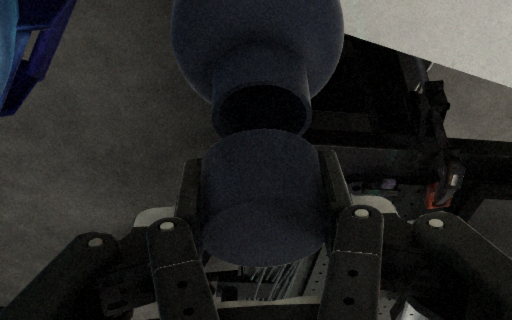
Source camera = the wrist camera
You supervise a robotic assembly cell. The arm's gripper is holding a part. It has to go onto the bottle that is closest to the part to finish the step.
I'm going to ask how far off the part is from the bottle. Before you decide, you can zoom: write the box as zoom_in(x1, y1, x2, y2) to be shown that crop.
zoom_in(90, 0, 380, 290)
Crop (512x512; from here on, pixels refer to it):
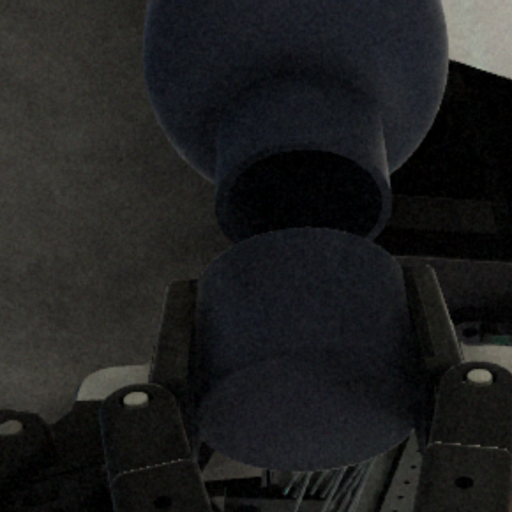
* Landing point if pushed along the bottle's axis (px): (297,231)
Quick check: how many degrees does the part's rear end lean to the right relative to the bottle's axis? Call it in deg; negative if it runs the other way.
1
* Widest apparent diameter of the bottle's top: 177 px
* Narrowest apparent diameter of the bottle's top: 124 px
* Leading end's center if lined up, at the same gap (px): (307,274)
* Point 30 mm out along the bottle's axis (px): (309,324)
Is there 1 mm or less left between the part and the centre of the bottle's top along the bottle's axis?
No
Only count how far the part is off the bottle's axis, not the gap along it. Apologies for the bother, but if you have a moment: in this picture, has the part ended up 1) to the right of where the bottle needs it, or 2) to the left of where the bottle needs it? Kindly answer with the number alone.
2
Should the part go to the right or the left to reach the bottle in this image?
The right
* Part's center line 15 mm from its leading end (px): (305,358)
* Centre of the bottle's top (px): (303,208)
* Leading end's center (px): (300,296)
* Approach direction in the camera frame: [-0.03, -0.77, 0.64]
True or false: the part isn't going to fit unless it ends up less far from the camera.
True
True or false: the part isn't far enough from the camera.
False
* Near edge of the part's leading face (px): (297,224)
